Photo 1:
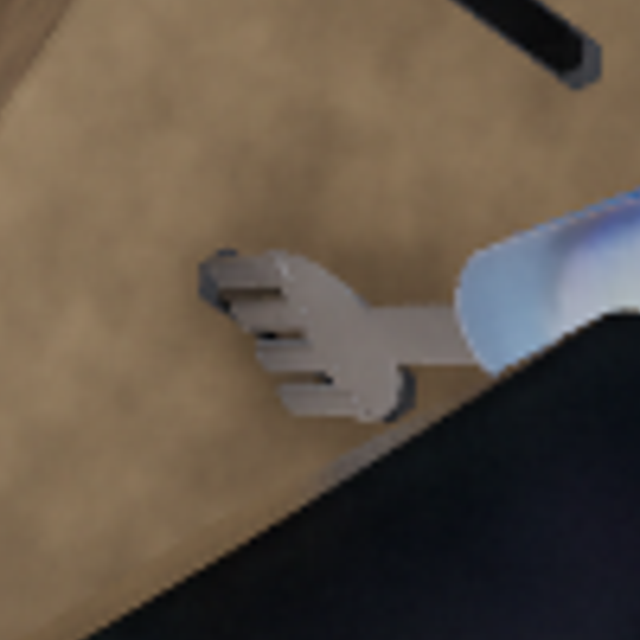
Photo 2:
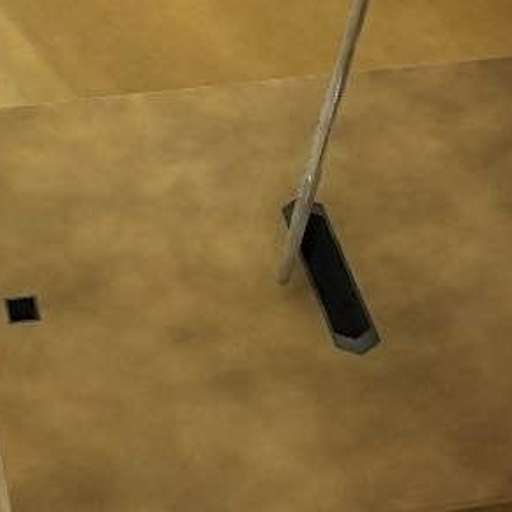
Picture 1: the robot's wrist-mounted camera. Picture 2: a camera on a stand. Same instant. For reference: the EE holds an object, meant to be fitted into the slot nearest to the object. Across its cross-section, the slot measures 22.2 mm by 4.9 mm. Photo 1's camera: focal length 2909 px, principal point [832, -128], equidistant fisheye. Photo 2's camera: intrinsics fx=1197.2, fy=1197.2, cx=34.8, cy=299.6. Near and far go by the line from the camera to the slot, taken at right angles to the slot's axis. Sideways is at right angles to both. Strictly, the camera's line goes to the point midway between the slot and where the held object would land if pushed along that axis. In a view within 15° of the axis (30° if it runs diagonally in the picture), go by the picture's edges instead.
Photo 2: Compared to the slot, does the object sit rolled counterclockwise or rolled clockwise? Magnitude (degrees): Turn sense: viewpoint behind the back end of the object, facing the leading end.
27 degrees clockwise
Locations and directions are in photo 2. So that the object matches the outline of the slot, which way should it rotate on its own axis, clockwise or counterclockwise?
Counterclockwise
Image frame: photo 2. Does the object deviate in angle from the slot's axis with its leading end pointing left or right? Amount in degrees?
1 degree left
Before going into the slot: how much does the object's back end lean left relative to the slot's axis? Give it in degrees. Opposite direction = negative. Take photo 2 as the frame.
-1
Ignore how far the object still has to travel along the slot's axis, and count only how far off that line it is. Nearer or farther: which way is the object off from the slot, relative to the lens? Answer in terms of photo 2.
Farther
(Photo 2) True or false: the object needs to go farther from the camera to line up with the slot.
False
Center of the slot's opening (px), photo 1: [309, 336]
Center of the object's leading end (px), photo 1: [251, 335]
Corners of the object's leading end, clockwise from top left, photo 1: [202, 263], [215, 255], [300, 406], [288, 414]
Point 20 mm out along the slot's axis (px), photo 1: [386, 336]
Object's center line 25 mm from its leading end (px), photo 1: [350, 333]
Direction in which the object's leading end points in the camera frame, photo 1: [-0.54, 0.15, 0.83]
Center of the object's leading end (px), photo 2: [292, 238]
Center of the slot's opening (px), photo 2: [328, 272]
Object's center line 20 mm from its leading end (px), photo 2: [325, 128]
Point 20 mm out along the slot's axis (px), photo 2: [363, 164]
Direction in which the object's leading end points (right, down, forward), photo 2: [-0.03, 0.62, 0.79]
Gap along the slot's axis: 1.2 mm
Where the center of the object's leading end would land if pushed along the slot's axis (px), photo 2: [291, 243]
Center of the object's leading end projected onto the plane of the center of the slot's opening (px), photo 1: [247, 335]
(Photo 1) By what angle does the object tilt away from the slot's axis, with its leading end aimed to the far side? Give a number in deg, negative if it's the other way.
-1
